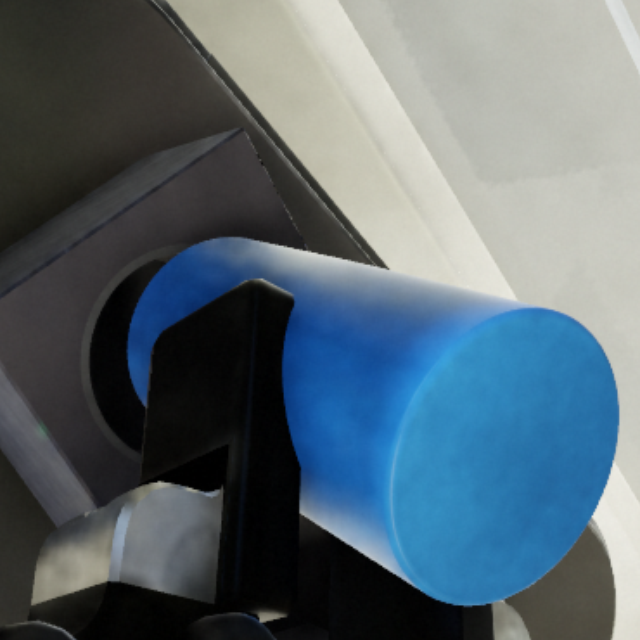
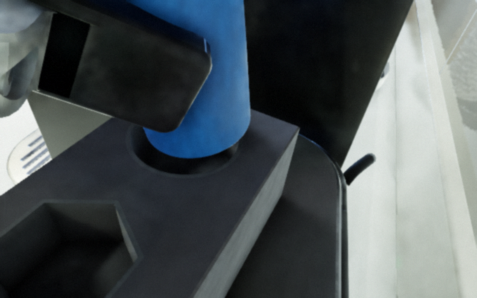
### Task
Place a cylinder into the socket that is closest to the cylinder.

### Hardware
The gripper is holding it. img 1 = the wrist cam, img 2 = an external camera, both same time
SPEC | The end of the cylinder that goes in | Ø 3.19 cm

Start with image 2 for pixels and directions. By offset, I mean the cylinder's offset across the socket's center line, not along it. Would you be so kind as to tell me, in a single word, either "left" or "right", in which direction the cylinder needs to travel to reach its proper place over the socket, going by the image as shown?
left

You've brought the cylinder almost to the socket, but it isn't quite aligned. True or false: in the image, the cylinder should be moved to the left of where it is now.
True

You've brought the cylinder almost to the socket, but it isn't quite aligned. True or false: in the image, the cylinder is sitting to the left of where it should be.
False

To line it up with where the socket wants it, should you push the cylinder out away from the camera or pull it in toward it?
Push out

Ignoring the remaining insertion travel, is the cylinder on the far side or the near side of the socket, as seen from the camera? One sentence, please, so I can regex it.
It is on the near side.

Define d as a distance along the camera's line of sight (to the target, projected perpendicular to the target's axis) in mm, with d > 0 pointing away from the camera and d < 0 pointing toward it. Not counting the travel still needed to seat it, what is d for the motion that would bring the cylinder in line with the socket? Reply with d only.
0.7

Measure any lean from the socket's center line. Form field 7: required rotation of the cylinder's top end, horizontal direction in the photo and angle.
Right, 10.7°

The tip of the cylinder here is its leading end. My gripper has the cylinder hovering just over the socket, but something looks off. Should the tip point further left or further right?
Further left.

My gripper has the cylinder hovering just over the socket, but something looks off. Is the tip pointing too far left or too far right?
Too far right.

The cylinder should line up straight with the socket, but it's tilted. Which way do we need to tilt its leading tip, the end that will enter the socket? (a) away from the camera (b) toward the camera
b

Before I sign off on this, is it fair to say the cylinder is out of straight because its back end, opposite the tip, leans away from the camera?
No
